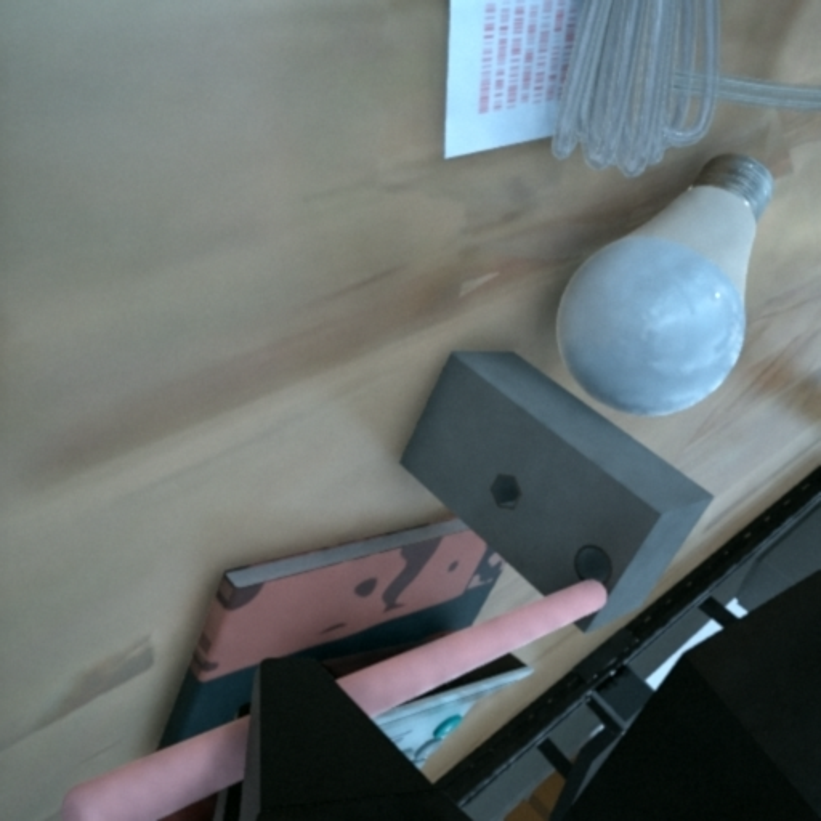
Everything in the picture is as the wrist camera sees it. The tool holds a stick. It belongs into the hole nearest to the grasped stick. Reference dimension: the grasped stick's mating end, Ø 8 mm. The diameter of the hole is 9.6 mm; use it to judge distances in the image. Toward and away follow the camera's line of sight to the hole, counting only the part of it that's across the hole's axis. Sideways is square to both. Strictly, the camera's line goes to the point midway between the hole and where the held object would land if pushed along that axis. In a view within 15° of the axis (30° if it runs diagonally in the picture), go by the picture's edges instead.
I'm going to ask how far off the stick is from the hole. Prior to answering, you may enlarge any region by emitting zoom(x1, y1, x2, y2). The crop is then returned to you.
zoom(510, 520, 680, 690)
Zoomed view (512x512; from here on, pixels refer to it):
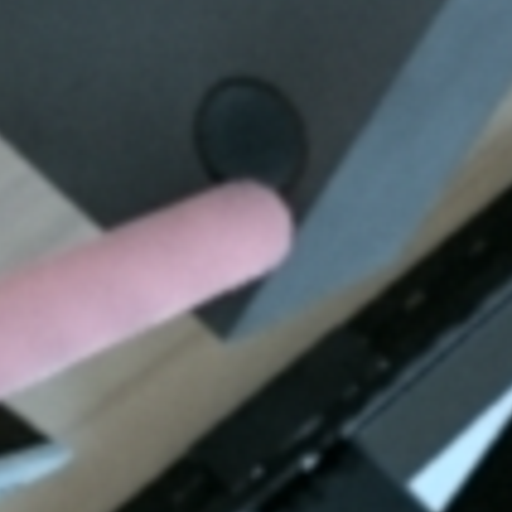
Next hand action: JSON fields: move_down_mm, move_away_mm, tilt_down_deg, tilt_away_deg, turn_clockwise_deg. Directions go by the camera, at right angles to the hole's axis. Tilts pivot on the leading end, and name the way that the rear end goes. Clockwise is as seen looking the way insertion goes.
{"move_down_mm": -6.9, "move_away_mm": 1.8, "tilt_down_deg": 0, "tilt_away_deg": 0, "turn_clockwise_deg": 0}
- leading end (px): (258, 222)
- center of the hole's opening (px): (249, 139)
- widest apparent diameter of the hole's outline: 109 px
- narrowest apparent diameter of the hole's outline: 90 px
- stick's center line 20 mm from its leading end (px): (140, 273)
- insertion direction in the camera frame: [0.66, -0.05, 0.75]
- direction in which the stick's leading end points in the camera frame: [0.66, -0.04, 0.75]
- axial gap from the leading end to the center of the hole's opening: 7.2 mm
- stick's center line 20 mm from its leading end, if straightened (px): (139, 274)
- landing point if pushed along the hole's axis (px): (297, 205)
